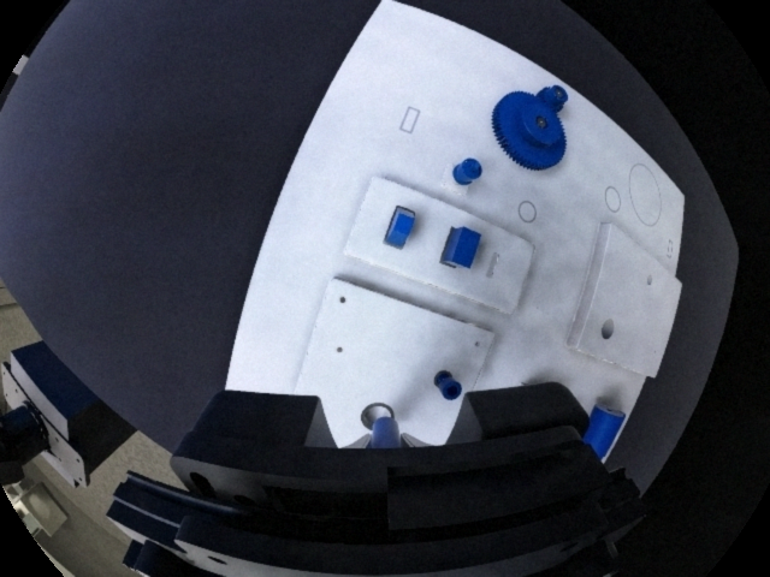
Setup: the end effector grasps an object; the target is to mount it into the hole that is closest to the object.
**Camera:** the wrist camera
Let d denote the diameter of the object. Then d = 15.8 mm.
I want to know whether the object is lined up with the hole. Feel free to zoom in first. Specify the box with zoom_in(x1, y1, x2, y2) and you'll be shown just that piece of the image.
zoom_in(310, 370, 440, 500)
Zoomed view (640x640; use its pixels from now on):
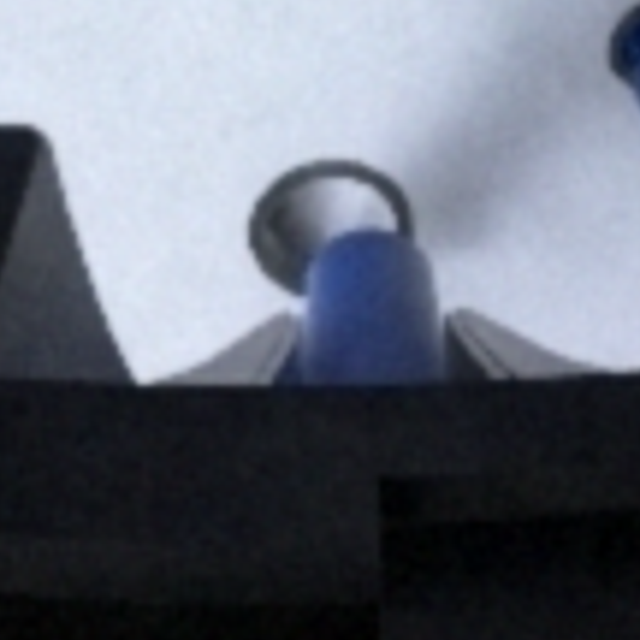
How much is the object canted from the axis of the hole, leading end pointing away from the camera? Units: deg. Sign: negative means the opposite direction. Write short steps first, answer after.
If it were straight, the object would be seen about 33° from end-on
It's seen about 22° from end-on
Its tail end leans 33 - 22 = 11° toward the camera, so its leading end points away from the camera
Answer: 11
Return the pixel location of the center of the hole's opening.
(331,232)
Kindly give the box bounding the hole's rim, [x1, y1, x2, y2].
[266, 177, 396, 285]
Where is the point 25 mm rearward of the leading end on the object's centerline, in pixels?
(374,367)
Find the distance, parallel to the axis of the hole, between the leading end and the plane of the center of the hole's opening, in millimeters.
13.4 mm
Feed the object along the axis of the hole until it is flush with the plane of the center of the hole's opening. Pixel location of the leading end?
(358,231)
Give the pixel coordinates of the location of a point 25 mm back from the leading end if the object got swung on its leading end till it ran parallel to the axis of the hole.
(397,401)
